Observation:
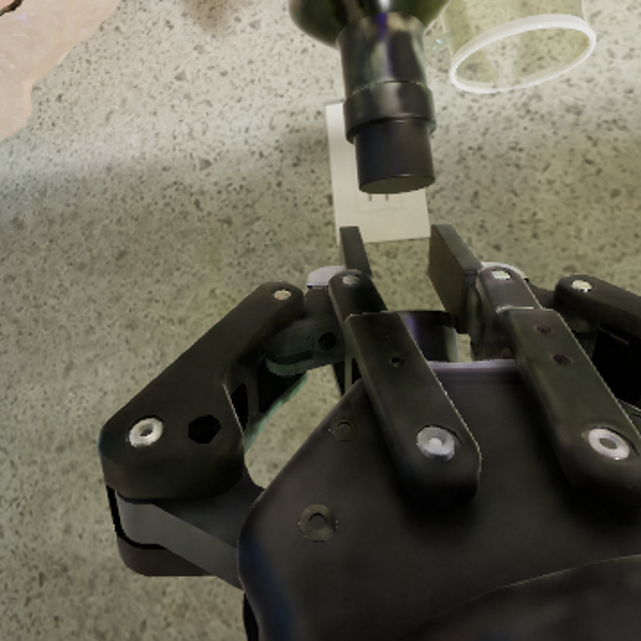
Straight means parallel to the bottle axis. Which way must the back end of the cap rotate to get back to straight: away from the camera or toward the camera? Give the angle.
Away from the camera, 10°
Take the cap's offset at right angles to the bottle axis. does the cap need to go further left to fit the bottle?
no
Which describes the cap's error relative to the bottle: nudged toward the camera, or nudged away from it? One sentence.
It's nudged away from the camera.
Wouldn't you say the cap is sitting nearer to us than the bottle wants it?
No
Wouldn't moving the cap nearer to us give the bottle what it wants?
Yes
